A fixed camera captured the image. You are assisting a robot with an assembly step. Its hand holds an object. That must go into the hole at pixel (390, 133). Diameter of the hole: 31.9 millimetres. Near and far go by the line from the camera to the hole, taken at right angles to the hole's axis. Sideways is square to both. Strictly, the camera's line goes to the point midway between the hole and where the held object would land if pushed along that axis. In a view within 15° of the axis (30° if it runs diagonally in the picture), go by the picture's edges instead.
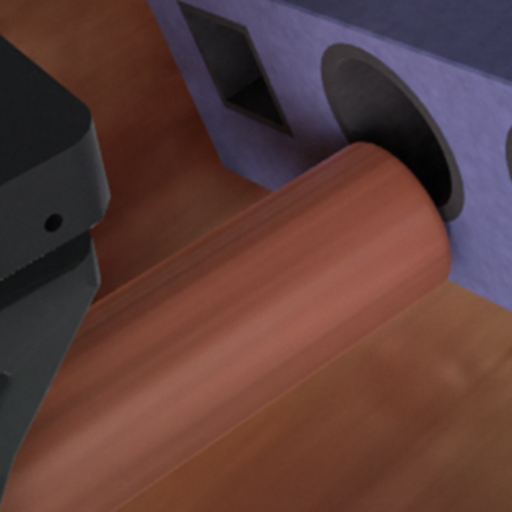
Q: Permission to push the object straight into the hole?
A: No. Swing the object's rear end 4° toward the bottom of the picture and 3° to the far side, pivoting on its leading end. Shift the object 12.5 mm toward the top of the picture and 14.5 mm to the near side. Then push it straight in.
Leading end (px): (400, 212)
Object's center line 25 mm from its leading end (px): (294, 281)
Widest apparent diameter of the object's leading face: 166 px
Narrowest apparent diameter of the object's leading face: 70 px
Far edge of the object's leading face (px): (372, 231)
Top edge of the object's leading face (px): (354, 142)
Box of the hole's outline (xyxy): [332, 58, 451, 207]
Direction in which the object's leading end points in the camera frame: [0.76, -0.45, 0.47]
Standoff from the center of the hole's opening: 1.7 mm
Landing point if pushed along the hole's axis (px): (407, 206)
